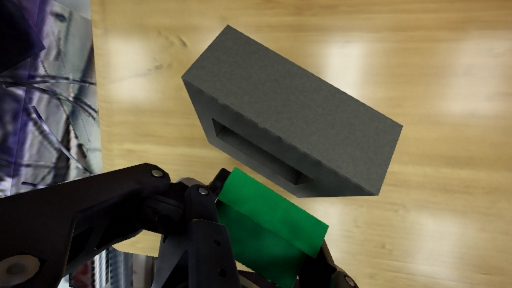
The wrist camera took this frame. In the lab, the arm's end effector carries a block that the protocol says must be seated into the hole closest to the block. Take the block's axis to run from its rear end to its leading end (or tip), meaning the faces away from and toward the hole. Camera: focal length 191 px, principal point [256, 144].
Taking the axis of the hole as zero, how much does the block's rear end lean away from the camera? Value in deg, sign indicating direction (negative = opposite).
0
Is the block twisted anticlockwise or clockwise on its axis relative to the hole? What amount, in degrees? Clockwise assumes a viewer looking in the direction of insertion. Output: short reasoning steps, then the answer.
Across its leading end, its midline runs from [232, 169] to [316, 222]
Matched to the hole, that would run from [232, 170] to [318, 222]
So it's rolled about 5° clockwise
So: clockwise, 5 degrees
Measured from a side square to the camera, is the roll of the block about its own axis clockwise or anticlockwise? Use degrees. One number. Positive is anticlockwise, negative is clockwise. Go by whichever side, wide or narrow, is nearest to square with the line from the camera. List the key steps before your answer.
Across its leading end, its midline runs from [232, 169] to [316, 222]
Square to the camera, that would run from [233, 171] to [321, 223]
So it's rolled about 15° clockwise
So: -15
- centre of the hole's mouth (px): [258, 155]
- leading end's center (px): [275, 196]
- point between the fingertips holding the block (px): [262, 206]
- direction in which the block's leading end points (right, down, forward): [0.50, -0.81, 0.30]
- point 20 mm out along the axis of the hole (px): [242, 182]
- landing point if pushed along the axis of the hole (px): [286, 174]
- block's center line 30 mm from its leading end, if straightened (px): [250, 241]
